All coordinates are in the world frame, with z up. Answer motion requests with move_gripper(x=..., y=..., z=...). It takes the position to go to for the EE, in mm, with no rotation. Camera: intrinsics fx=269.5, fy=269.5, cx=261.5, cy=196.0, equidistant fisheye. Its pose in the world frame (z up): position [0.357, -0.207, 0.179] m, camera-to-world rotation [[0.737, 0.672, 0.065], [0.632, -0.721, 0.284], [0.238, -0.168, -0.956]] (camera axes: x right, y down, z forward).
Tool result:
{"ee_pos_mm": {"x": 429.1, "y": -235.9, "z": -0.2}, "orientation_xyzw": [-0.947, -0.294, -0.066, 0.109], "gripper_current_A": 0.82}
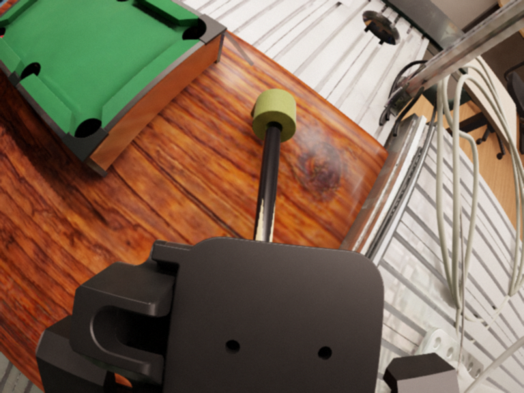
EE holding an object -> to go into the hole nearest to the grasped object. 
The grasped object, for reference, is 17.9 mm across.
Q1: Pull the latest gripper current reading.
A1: 0.82 A

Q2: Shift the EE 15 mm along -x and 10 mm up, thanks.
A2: move_gripper(x=414.1, y=-235.9, z=9.8)
